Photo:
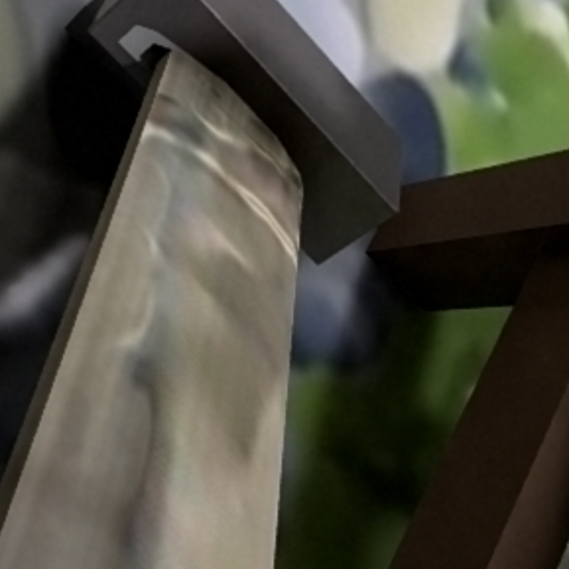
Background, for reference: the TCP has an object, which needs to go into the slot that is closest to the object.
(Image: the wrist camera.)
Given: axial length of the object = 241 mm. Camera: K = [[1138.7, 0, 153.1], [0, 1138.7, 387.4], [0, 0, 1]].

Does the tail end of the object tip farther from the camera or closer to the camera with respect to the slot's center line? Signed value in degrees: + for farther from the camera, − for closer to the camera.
-5

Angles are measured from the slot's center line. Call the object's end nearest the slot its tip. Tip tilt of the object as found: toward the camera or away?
As found, the tip is tilted 5° away from the camera.

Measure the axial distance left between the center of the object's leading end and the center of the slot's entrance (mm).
0.6

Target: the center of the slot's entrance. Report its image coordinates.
x=221, y=116

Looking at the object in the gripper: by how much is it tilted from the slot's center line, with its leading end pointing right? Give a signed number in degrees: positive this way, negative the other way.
-2

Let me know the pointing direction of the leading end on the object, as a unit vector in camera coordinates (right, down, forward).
[0.14, -0.58, 0.80]

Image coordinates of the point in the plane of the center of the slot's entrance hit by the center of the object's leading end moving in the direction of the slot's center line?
x=238, y=120

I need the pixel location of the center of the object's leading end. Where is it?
x=238, y=121
